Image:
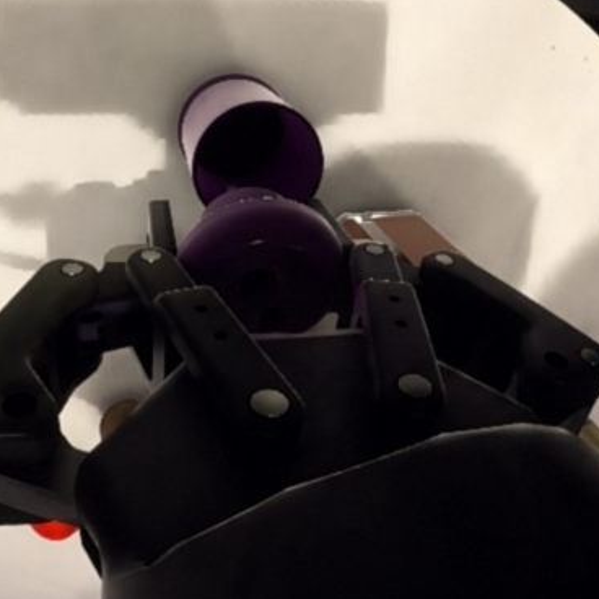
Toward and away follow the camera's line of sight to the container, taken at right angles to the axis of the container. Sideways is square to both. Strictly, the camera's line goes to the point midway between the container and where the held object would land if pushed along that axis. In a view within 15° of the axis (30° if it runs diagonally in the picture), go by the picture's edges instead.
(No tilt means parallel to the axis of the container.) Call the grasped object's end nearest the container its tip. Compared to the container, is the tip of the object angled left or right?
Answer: Right.
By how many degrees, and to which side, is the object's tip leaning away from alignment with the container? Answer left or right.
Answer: 6 degrees, right
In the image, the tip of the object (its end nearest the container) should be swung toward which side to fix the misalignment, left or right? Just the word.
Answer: left
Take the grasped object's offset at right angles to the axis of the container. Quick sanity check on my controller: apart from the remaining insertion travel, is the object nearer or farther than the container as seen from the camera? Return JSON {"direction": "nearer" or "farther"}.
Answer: {"direction": "farther"}
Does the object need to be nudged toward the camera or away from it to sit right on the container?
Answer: Toward it
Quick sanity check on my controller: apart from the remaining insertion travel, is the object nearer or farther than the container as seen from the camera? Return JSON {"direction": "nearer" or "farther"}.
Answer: {"direction": "farther"}
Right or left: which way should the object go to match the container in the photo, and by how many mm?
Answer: Right, 12.2 mm
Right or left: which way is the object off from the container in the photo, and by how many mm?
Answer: Left, 12.2 mm
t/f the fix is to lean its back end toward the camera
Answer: true
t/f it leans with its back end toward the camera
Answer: false
